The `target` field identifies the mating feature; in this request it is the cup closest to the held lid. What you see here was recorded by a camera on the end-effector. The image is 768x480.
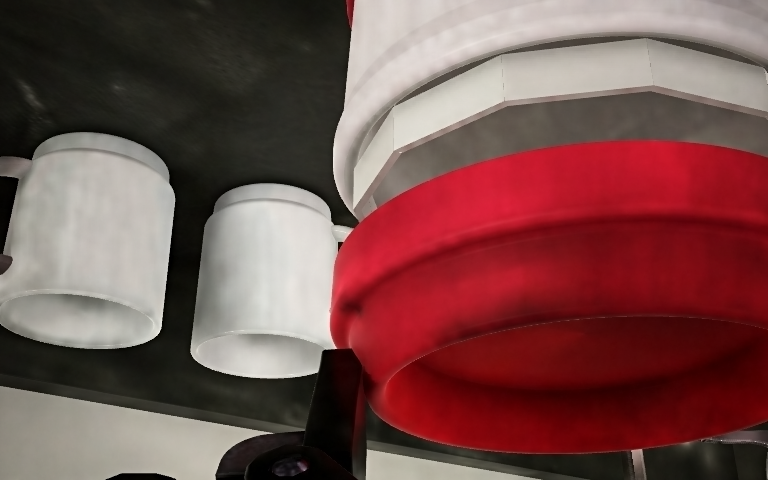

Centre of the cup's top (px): (575, 218)
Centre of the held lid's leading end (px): (578, 277)
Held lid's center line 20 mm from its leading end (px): (590, 381)
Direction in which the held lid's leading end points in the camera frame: [0.00, -0.89, 0.46]
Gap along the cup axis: 9.7 mm
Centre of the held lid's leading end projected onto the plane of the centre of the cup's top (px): (573, 230)
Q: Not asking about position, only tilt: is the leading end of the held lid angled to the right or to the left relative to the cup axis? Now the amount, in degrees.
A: 0 degrees
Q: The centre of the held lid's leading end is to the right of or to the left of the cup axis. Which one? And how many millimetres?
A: Left, 0.7 mm
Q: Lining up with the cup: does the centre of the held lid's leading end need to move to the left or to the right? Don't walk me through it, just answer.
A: Right
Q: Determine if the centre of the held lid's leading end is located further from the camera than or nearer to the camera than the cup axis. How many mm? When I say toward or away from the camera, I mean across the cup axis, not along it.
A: Further, 4.9 mm
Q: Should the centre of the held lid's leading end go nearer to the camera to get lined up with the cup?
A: Yes
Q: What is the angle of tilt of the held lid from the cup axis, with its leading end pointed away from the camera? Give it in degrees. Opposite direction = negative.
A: 1
